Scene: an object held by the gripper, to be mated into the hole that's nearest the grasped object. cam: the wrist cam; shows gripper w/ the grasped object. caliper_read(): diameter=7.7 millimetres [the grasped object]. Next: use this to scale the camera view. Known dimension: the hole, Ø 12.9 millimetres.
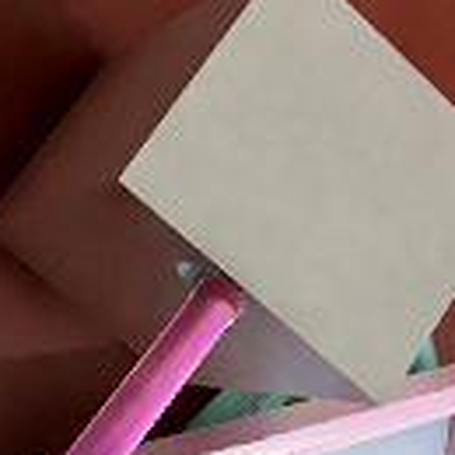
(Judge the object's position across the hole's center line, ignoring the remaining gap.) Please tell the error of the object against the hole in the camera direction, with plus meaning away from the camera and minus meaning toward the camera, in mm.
-7.5 mm
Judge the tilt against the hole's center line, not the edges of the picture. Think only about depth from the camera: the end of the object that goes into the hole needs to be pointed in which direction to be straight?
Toward the camera
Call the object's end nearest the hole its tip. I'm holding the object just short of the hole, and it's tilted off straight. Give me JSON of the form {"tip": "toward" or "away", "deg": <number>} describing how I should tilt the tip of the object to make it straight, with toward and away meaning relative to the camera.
{"tip": "toward", "deg": 17}
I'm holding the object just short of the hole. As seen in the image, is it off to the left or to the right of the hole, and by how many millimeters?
To the right, 2.2 mm
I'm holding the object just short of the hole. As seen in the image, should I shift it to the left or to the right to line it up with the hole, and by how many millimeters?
To the left, 2.2 mm
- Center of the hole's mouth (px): (210, 287)
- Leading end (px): (225, 290)
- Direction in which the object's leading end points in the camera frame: [0.55, -0.65, 0.52]
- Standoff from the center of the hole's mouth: 1.3 mm
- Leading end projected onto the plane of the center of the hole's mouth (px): (229, 283)
